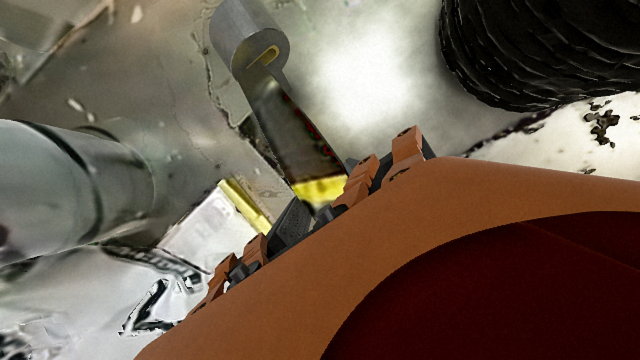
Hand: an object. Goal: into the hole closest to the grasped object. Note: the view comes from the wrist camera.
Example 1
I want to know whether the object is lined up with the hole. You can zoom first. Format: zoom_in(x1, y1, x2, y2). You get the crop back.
zoom_in(140, 20, 340, 220)
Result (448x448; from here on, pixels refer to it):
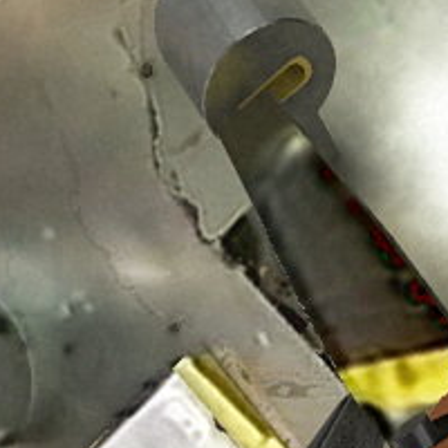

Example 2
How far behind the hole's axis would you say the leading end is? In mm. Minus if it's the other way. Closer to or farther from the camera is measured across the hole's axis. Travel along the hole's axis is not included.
-15

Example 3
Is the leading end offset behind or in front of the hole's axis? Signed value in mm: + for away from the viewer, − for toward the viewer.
-15

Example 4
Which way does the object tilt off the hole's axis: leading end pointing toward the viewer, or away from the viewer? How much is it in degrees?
Away, 6°

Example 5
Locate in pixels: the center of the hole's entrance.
(274, 93)

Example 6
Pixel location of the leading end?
(247, 116)

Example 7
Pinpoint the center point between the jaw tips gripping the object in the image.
(420, 377)

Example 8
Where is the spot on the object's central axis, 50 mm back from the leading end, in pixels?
(311, 216)

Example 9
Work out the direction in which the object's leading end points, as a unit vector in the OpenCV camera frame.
[-0.54, -0.83, 0.13]

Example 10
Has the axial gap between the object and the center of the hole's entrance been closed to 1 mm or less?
No

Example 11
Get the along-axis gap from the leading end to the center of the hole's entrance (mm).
12 mm

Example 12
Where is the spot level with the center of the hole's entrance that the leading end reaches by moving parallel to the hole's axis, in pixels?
(230, 91)
